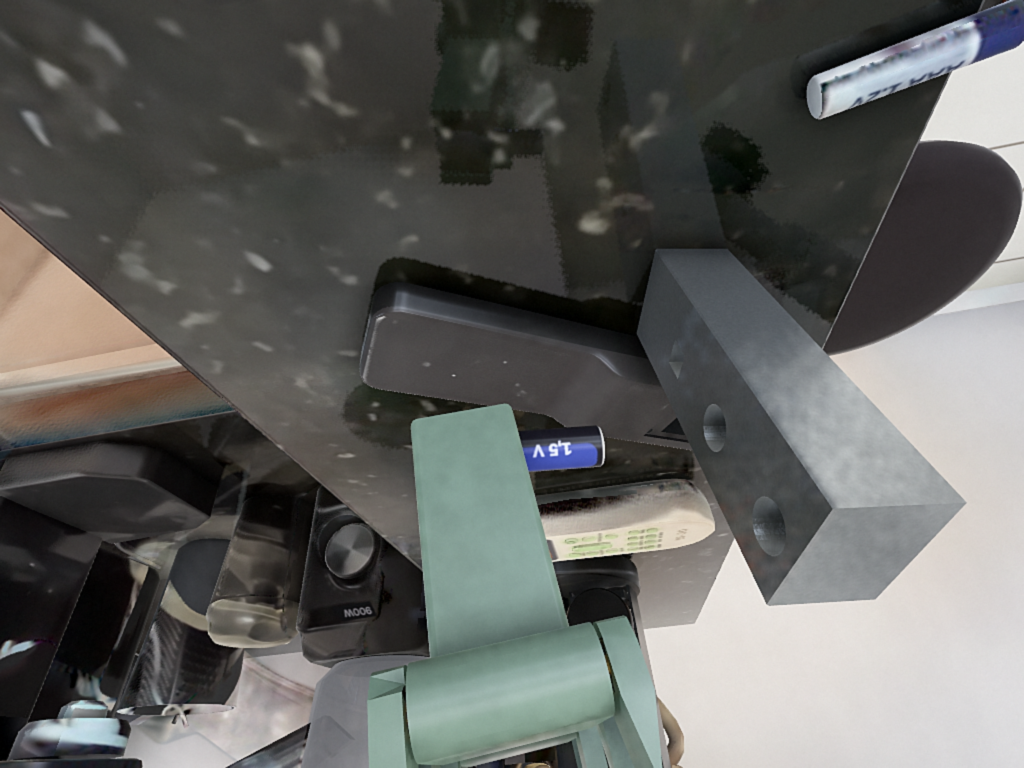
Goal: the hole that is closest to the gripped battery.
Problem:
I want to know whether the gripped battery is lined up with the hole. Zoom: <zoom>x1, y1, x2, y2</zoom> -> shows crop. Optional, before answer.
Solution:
<zoom>470, 270, 800, 600</zoom>
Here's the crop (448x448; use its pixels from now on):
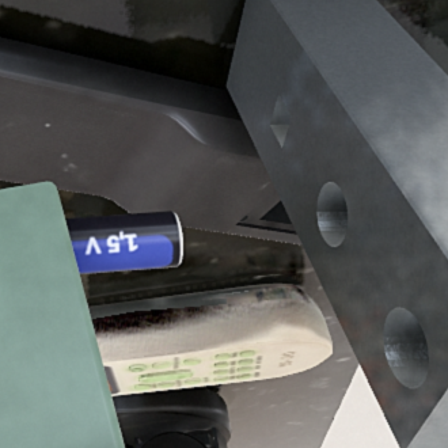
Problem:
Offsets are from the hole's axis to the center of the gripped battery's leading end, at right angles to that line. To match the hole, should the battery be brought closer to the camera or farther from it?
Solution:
Farther
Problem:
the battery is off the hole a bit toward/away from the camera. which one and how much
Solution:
toward, 1.6 mm
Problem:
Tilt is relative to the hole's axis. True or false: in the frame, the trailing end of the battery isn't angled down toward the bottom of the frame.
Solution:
False
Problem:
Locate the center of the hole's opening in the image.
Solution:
(331, 214)
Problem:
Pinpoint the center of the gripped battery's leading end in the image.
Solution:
(178, 238)
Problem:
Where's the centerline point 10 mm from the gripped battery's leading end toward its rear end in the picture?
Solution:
(124, 242)
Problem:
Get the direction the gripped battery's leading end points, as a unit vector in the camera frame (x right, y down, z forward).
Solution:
[1.00, -0.07, 0.04]
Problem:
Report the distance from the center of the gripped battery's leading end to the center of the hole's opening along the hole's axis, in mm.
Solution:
30.3
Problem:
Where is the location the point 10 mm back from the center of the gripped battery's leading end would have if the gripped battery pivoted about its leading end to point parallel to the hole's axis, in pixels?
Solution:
(124, 240)
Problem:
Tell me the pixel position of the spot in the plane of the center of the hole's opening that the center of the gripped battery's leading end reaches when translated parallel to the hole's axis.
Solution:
(337, 233)
